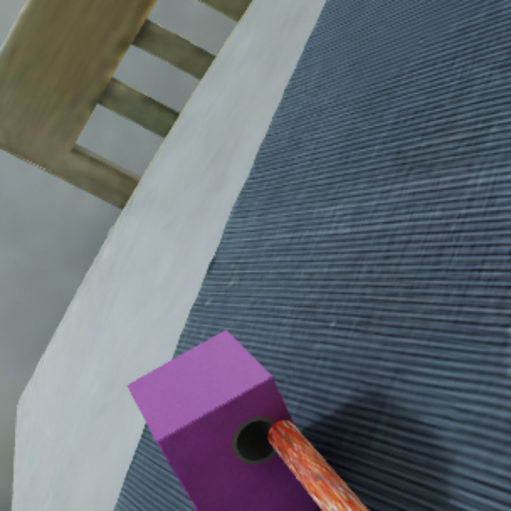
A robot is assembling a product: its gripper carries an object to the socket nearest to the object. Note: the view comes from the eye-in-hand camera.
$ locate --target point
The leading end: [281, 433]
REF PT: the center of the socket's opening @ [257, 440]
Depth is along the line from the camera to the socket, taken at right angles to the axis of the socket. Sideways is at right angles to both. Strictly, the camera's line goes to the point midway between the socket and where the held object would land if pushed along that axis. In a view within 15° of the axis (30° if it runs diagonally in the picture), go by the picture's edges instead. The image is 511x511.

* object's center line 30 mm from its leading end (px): [321, 481]
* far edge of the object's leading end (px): [289, 443]
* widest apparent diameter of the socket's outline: 44 px
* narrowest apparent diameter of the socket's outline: 37 px
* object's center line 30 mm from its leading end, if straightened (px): [322, 480]
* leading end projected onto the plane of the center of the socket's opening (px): [279, 430]
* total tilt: 1°
